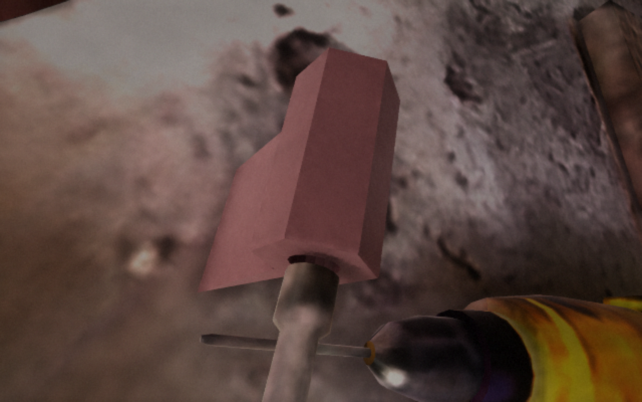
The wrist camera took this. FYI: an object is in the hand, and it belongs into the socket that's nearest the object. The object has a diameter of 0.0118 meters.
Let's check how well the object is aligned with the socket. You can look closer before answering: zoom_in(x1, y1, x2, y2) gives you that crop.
zoom_in(210, 182, 430, 402)
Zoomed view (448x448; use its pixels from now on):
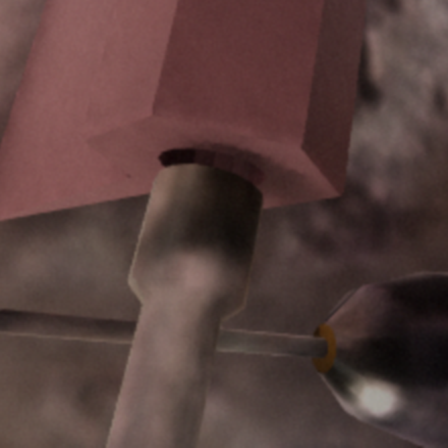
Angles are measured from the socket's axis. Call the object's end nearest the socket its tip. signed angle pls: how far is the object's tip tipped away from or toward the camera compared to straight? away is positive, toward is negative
+9°
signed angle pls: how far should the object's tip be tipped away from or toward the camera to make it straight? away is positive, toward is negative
-9°
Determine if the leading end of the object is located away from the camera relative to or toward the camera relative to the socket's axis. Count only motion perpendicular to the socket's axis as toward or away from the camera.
Toward
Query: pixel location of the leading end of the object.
(209, 191)
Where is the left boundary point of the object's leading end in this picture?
(154, 179)
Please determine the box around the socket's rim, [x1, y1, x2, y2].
[157, 148, 266, 186]
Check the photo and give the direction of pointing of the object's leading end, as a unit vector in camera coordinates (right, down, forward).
[0.19, -0.80, 0.57]
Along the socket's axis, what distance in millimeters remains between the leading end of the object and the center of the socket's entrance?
4.0 mm
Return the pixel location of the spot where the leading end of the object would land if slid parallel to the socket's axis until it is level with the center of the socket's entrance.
(215, 156)
